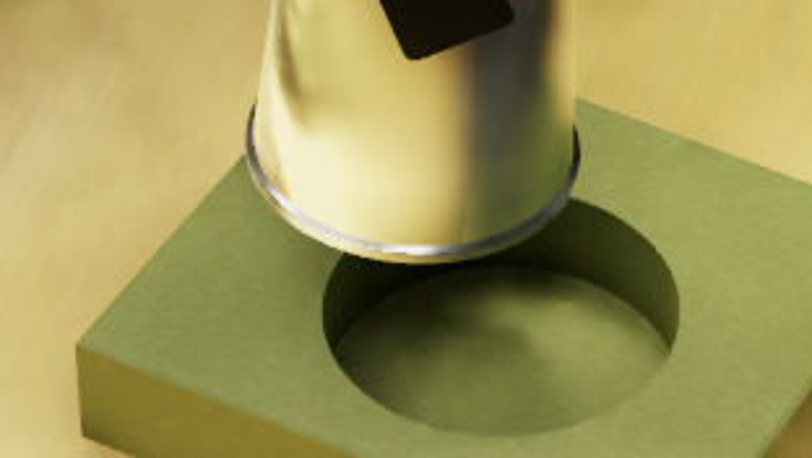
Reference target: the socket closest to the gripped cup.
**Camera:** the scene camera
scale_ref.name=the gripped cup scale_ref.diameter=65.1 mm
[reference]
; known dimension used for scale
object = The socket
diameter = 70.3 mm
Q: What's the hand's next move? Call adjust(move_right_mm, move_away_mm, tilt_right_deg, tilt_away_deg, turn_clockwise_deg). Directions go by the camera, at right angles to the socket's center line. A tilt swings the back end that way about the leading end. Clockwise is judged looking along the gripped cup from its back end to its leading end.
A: adjust(17.0, -12.4, -4, -1, 0)
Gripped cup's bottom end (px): (412, 149)
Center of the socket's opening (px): (501, 309)
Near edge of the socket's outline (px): (503, 436)
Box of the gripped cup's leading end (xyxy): [246, 40, 578, 263]
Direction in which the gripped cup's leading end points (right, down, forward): [-0.10, 0.76, 0.64]
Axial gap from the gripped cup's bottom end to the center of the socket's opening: 31.3 mm
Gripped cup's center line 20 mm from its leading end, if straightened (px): (411, 72)
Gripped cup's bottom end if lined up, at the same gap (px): (500, 192)
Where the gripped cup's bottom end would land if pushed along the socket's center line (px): (414, 266)
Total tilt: 4°
